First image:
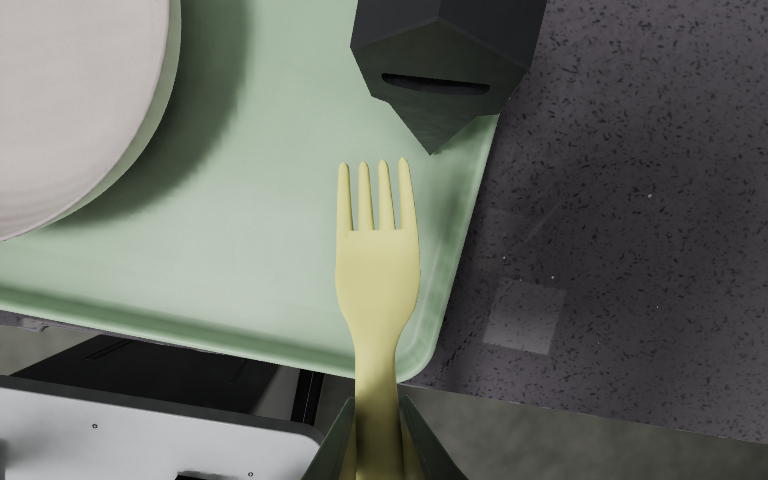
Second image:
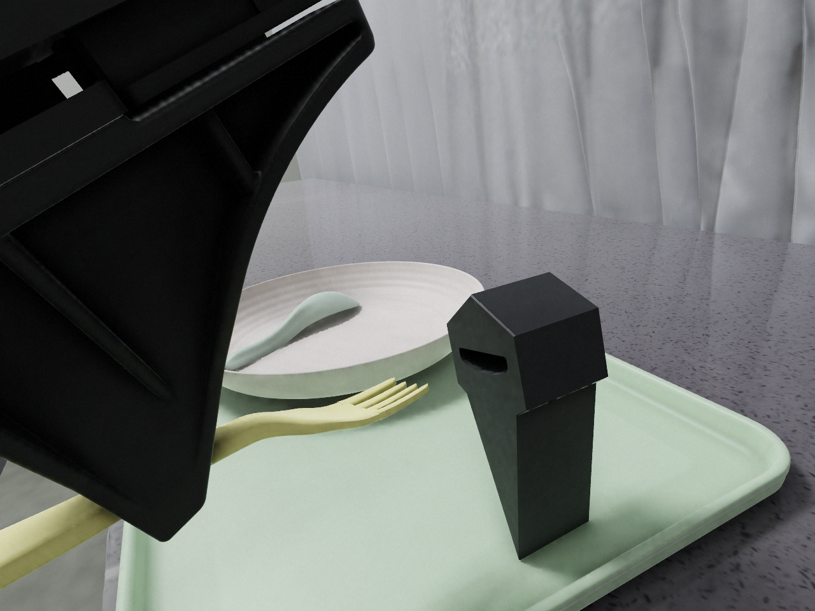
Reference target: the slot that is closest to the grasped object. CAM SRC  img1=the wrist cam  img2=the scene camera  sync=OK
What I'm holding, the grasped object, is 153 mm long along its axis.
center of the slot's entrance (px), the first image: (433, 86)
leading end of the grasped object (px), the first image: (373, 160)
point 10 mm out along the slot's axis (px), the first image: (425, 123)
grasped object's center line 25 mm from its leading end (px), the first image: (376, 242)
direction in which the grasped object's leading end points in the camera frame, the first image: [-0.04, -0.99, -0.12]
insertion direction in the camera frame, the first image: [0.20, -0.97, -0.10]
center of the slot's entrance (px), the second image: (482, 362)
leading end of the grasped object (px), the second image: (411, 384)
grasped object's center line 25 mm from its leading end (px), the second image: (353, 416)
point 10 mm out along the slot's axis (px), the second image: (457, 371)
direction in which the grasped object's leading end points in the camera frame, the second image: [0.75, -0.31, 0.59]
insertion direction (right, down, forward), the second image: [0.88, -0.25, 0.40]
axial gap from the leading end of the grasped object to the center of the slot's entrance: 0.0215 m
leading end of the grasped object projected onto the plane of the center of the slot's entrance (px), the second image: (463, 366)
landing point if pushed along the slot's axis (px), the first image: (387, 86)
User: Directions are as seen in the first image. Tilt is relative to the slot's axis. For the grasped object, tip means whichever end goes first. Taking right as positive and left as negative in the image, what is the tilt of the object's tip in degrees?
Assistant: -14°
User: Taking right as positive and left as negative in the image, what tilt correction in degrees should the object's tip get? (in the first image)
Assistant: 14°
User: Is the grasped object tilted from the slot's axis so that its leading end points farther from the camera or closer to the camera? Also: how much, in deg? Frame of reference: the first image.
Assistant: 1 degree closer
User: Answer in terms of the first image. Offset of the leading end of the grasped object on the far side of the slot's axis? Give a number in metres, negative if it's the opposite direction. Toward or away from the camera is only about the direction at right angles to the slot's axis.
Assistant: +0.0060
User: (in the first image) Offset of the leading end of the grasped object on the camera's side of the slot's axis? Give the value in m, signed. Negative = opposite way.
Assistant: -0.0060
